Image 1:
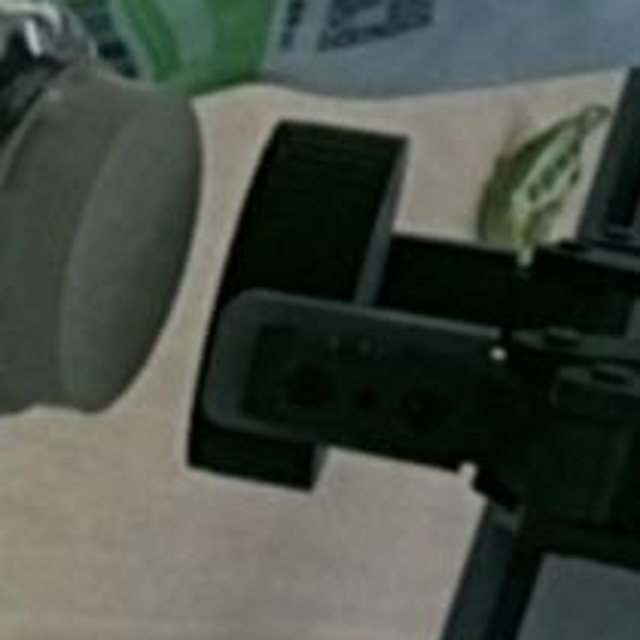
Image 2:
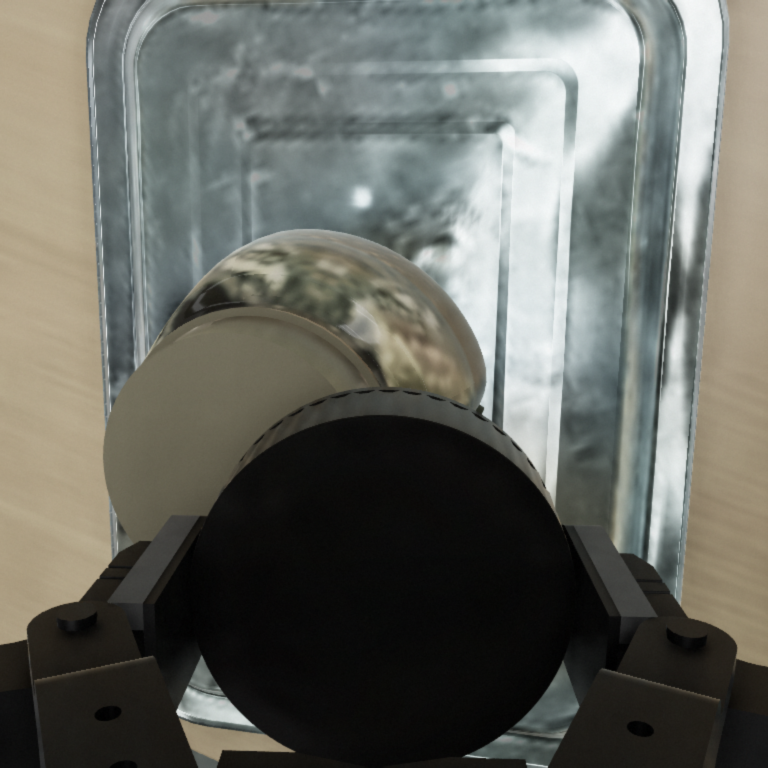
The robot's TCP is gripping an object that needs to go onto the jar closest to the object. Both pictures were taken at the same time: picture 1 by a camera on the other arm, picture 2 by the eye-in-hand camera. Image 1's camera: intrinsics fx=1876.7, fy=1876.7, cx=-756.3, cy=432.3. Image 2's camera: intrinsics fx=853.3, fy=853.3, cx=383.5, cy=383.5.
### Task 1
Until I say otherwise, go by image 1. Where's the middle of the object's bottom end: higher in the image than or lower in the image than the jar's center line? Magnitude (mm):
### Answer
Lower, 3.6 mm

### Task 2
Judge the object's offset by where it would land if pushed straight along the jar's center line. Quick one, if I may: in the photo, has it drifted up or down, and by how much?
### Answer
Down, 3.6 mm

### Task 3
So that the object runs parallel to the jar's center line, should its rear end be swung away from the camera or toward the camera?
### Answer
Toward

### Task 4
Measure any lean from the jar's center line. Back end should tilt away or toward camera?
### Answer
toward

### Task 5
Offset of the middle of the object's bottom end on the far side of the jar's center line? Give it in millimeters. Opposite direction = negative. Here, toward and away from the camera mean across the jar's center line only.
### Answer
+34.2

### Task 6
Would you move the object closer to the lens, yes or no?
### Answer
Yes
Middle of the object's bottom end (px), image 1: [236, 296]
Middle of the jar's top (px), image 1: [134, 255]
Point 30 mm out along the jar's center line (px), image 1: [329, 292]
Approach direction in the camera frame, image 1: [-0.70, -0.26, 0.67]
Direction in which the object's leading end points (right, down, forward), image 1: [-0.82, -0.23, 0.53]
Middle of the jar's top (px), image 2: [231, 471]
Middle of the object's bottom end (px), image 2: [385, 554]
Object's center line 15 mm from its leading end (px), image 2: [383, 591]
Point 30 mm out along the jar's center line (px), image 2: [162, 524]
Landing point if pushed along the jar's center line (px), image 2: [392, 540]
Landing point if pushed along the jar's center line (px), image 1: [194, 288]

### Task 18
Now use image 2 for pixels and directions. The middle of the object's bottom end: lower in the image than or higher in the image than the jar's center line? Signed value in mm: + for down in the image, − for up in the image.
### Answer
+11.6

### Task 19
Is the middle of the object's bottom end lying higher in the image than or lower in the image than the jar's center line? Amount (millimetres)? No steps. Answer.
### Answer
Lower, 11.6 mm
